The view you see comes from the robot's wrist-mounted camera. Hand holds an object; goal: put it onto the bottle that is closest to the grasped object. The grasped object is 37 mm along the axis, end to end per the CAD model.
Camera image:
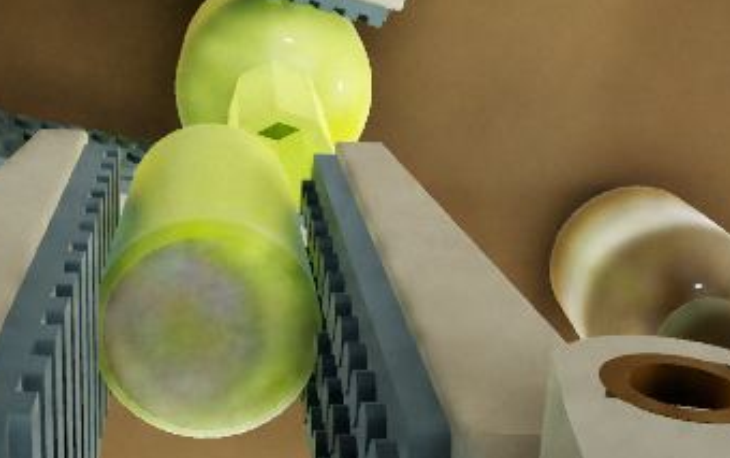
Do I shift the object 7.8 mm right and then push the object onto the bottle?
Yes. It's already straight, so go ahead.
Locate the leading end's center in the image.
x=210, y=203
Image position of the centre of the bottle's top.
x=281, y=164
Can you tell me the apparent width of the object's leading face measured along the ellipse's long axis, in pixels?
162 px
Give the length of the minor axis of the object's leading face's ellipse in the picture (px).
157 px
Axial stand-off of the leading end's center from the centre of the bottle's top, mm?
Can't tell exactly when looking along the axis: about 7 to 21 mm. A look from the side would settle it.
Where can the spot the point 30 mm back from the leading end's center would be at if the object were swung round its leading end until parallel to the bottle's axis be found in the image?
x=202, y=310
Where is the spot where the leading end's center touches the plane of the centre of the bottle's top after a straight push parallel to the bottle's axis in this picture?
x=214, y=162
